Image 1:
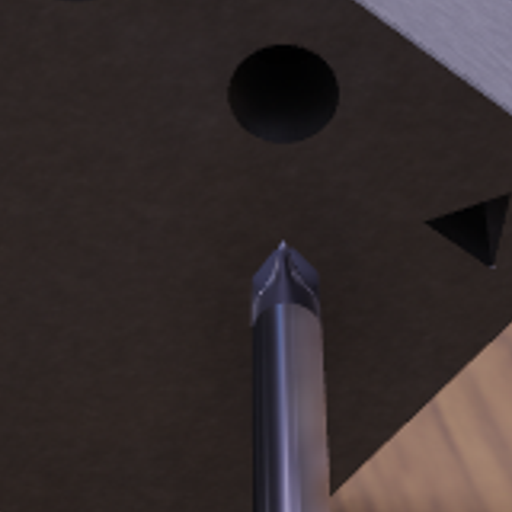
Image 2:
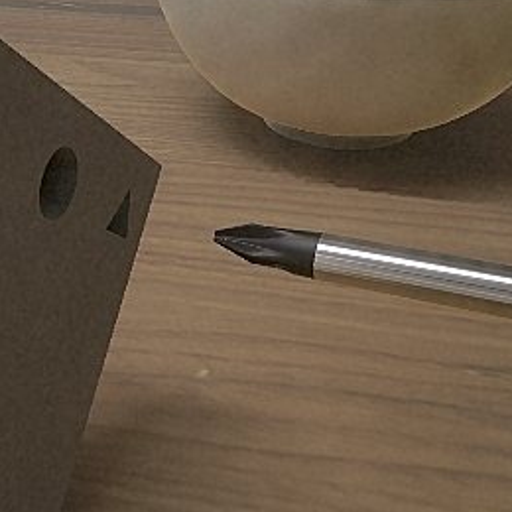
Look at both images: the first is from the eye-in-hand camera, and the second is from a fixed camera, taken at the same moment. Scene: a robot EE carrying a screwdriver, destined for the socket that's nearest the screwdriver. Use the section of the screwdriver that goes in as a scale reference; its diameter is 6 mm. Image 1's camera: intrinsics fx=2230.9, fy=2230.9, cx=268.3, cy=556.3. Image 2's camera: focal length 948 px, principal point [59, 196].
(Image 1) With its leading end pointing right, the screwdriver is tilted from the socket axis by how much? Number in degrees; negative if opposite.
-1

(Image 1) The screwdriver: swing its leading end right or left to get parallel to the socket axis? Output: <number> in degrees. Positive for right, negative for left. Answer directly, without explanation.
1
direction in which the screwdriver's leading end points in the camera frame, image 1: [-0.01, -0.61, 0.79]
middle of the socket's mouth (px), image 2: [59, 183]
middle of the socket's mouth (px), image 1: [283, 94]
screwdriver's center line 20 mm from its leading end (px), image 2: [369, 265]
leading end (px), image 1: [284, 250]
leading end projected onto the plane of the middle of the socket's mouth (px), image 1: [284, 115]
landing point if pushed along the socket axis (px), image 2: [59, 197]
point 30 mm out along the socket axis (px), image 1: [283, 267]
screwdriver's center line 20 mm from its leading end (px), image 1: [287, 371]
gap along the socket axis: 23.9 mm
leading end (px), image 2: [215, 236]

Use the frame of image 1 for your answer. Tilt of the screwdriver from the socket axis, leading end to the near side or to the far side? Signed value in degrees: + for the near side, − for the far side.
-3

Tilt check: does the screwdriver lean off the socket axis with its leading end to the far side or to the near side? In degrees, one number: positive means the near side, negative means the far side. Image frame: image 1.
-3

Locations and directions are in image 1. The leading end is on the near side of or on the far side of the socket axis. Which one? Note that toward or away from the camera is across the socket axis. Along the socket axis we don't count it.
far side

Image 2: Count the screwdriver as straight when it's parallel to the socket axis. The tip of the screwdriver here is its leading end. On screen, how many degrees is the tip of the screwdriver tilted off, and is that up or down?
3°, down

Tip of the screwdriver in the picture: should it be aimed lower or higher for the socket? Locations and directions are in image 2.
higher
